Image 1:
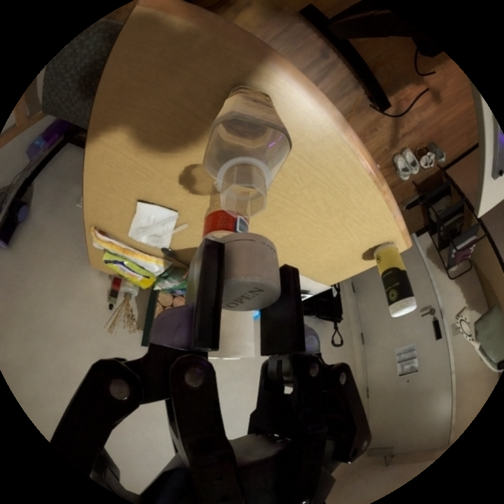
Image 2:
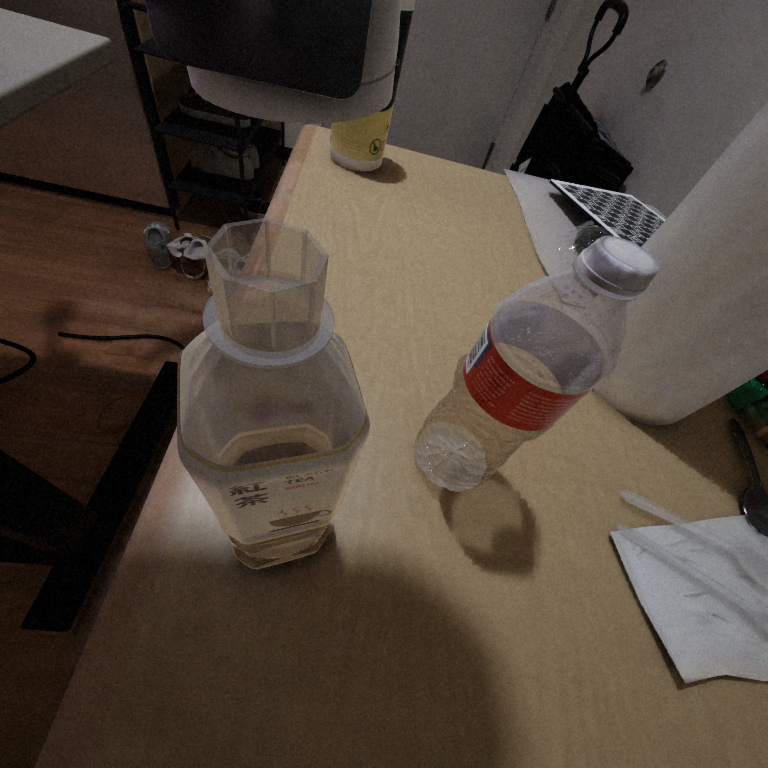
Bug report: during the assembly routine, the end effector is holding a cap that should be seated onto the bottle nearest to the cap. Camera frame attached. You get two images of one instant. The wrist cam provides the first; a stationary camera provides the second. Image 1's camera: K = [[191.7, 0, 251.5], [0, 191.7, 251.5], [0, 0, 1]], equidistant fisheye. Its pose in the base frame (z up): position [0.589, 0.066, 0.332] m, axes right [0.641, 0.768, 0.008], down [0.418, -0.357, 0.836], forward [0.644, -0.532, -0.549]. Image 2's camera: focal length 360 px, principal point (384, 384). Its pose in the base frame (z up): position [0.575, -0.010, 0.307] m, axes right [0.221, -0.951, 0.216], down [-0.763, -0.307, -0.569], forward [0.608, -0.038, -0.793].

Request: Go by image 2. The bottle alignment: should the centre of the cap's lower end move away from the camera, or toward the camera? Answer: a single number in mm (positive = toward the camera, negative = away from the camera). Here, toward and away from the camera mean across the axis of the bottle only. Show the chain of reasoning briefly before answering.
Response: Image 2: leading end at (295, 84), bottle at (269, 251)
Image 1: leading end at (242, 256), bottle at (243, 202)
Let g be the gap along the axis, d the offset away from image 2's camera, and s the offset to the right in image 2
s ≈ 5.1 mm
In image 2 it looks 25.5 mm out along the axis: 0.81 g + 0.59 d - 0.02 s = 25.5
In image 1 it looks 0.2 mm across the axis (right is positive): 0.91 d - 0.41 s = 0.2
Solving: g = 29.8 mm, d = 2.5 mm
So: 2.5
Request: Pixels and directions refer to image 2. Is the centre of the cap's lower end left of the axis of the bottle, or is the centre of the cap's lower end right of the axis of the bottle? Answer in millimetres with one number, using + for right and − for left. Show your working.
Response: Leading end at (295, 84), bottle at (269, 251)
Gap along the axis ≈ 29.8 mm
Pushed straight on, it lands at (293, 246)
Its miss has a component of 24.1 px right
Scale that way ≈ 4.71 px/mm
Offset = 24.1 / 4.71 = 5.1 mm
So: 5.1
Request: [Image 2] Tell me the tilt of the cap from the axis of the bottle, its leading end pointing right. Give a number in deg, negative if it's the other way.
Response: 6
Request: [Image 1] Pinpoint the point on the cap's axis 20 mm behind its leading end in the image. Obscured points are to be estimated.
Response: (244, 296)
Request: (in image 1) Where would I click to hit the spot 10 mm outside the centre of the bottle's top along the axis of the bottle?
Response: (243, 215)
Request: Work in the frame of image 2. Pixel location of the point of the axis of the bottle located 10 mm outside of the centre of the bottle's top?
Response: (267, 207)
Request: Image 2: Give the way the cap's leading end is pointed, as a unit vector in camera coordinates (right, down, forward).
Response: [-0.11, 0.56, 0.82]
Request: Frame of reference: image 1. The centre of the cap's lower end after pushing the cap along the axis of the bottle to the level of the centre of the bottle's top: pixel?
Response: (243, 209)
